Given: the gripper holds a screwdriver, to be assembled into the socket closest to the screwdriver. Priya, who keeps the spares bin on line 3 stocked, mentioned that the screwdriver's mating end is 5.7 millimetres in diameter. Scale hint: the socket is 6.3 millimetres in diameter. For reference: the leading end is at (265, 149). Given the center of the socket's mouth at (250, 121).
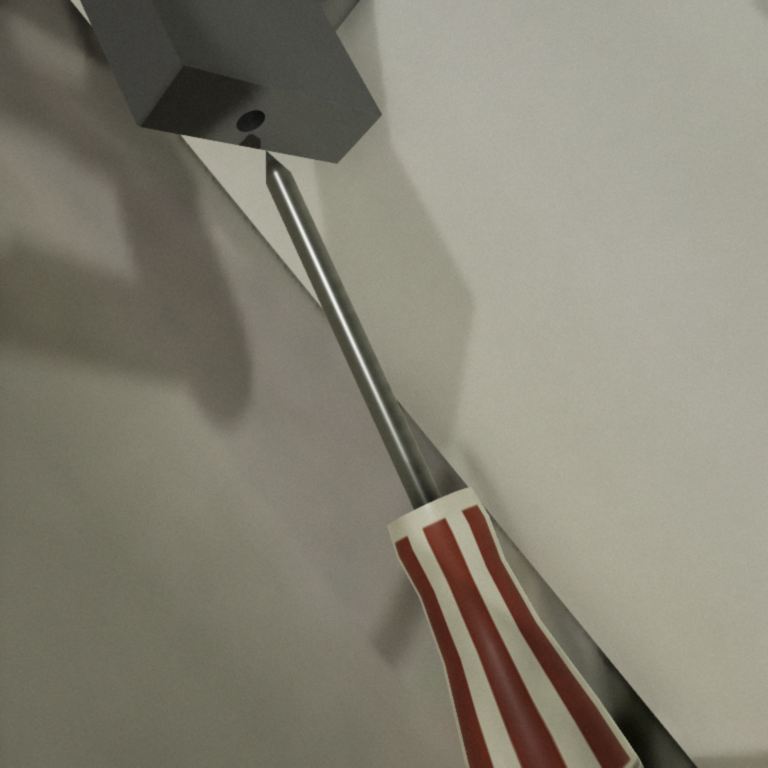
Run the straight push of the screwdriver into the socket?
No. Tilt the screwdriver's back end 2° to the right and 5° nearer to the camera, pivoting on its leading end. Then push it straight in.
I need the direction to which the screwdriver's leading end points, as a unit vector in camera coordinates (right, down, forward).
[-0.41, -0.89, 0.22]
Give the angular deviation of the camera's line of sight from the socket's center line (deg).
55
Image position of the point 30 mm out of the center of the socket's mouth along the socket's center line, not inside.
(310, 239)
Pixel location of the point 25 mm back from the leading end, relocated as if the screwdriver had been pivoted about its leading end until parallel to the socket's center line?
(316, 249)
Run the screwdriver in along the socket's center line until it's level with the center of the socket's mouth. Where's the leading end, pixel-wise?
(251, 121)
